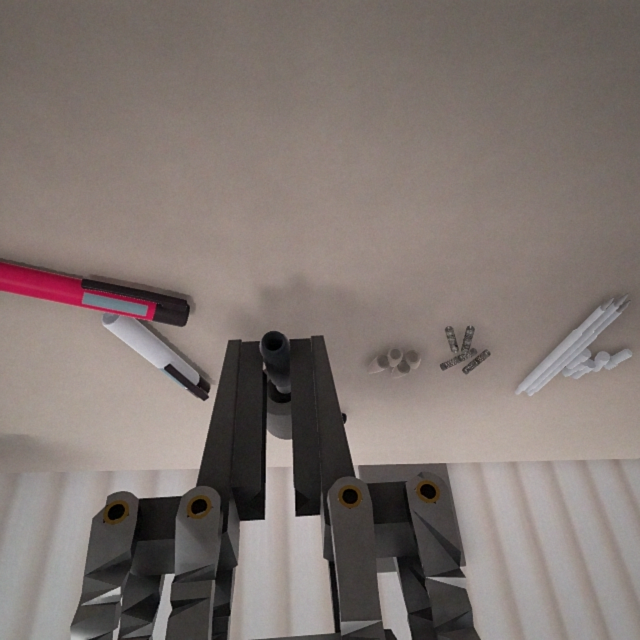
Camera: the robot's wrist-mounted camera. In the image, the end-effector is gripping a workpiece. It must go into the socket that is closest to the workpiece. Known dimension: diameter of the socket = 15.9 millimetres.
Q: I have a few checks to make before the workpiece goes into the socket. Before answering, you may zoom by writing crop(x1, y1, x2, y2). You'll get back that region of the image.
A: crop(210, 290, 390, 470)
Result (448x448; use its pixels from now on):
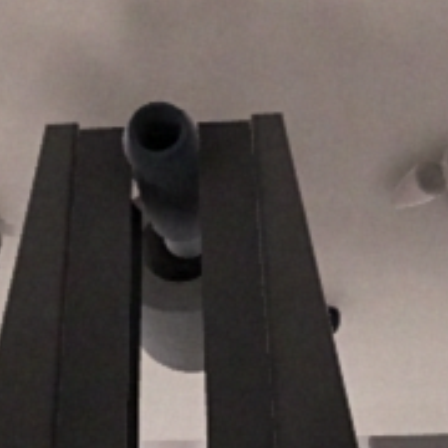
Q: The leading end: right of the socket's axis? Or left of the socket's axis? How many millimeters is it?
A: 1.6 mm right
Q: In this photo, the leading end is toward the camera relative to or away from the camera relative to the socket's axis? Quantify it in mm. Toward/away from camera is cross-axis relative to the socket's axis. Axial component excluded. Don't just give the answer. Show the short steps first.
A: Leading end at [188, 235], socket at [181, 243]
Gap along the axis ≈ 22.2 mm
Pushed straight in, it lands at [198, 286]
Its miss has a component of 45.7 px toward the camera
Scale that way ≈ 4.81 px/mm
Offset = 45.7 / 4.81 = 9.5 mm
Answer: 9.5 mm toward
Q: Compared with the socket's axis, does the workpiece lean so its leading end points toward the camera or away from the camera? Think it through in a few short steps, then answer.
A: If it were straight, the workpiece would be seen about 26° from end-on
It's seen about 17° from end-on
Its back end leans 26 - 17 = 9° toward the camera, so its leading end points away from the camera
Answer: away
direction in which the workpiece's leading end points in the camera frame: [0.01, 0.41, 0.91]
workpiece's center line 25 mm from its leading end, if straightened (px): [173, 165]
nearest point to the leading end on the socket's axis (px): [168, 189]
